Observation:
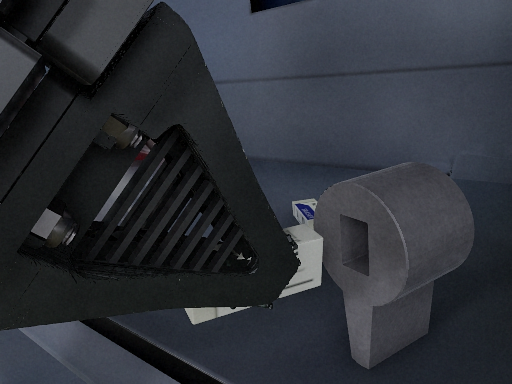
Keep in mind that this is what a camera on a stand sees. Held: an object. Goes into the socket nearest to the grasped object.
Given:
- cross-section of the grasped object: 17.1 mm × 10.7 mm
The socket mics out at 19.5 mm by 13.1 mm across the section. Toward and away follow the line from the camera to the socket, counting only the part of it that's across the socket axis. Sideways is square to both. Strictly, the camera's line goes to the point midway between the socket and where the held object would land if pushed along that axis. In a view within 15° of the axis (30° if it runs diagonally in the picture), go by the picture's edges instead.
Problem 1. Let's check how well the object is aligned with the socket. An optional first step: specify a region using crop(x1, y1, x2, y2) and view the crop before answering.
crop(270, 170, 430, 330)
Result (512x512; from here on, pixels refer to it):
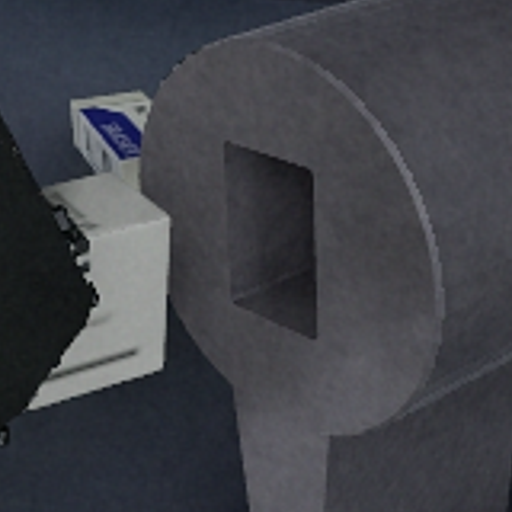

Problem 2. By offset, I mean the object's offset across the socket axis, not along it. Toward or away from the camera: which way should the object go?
Away from the camera

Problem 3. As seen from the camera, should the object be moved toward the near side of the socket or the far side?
far

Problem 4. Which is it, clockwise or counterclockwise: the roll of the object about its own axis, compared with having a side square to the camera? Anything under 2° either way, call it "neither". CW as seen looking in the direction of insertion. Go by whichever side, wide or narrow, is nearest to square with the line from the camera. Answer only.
Clockwise

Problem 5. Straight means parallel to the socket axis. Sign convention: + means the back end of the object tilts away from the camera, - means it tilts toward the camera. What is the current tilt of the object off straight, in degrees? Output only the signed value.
+6.0

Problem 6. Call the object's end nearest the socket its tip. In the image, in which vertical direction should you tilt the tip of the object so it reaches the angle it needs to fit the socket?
Up

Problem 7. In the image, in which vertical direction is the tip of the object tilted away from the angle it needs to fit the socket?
Down

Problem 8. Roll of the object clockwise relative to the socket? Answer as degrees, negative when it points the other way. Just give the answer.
7.9

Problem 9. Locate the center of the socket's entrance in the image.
(269, 239)

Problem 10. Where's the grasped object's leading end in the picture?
(138, 268)

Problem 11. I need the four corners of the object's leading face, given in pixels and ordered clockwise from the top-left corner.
(112, 168), (173, 215), (165, 370), (108, 316)

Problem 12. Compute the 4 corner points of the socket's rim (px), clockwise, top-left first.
(222, 140), (313, 169), (318, 342), (230, 302)

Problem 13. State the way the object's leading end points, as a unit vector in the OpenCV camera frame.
[0.90, -0.18, 0.39]

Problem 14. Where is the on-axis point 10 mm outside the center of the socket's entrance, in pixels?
(199, 268)

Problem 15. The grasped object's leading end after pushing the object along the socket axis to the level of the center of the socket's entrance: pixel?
(284, 211)

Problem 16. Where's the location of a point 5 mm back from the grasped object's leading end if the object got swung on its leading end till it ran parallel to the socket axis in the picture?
(98, 284)
